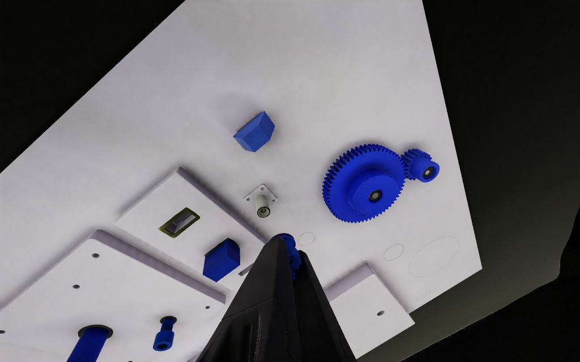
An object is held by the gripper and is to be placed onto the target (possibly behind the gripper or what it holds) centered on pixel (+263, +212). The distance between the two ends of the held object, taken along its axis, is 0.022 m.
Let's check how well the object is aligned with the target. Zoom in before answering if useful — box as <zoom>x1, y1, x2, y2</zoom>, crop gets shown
<zoom>210, 180, 330, 300</zoom>
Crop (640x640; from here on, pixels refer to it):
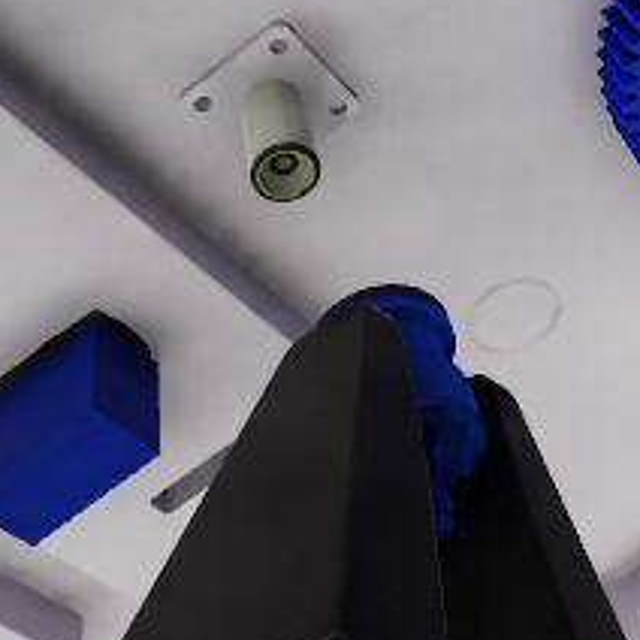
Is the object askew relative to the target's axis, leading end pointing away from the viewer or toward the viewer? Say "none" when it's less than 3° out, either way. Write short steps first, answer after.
If it were straight, the object would be seen about 46° from end-on
It's seen about 46° from end-on
Its rear end leans 46 - 46 = 0°
So: none
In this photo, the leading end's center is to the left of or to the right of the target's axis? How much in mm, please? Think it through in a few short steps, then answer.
Leading end at (378, 336), target at (286, 175)
Gap along the axis ≈ 25.6 mm
Pushed straight on, it lands at (337, 183)
Its miss has a component of 48.3 px to the right
Scale that way ≈ 8.49 px/mm
Offset = 48.3 / 8.49 = 5.7 mm
So: 5.7 mm right
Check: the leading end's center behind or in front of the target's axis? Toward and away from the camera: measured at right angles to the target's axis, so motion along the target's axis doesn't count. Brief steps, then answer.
Leading end at (378, 336), target at (286, 175)
Gap along the axis ≈ 25.6 mm
Pushed straight on, it lands at (337, 183)
Its miss has a component of 20.5 px away from the viewer
Scale that way ≈ 6.75 px/mm
Offset = 20.5 / 6.75 = 3.0 mm
So: behind
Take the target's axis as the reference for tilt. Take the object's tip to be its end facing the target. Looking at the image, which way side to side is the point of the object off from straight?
Left
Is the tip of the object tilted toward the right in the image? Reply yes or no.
no
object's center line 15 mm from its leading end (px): (415, 456)
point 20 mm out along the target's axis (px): (309, 290)
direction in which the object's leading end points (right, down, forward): [-0.25, -0.46, 0.85]
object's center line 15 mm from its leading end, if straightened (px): (411, 457)
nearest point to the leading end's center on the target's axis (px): (317, 329)
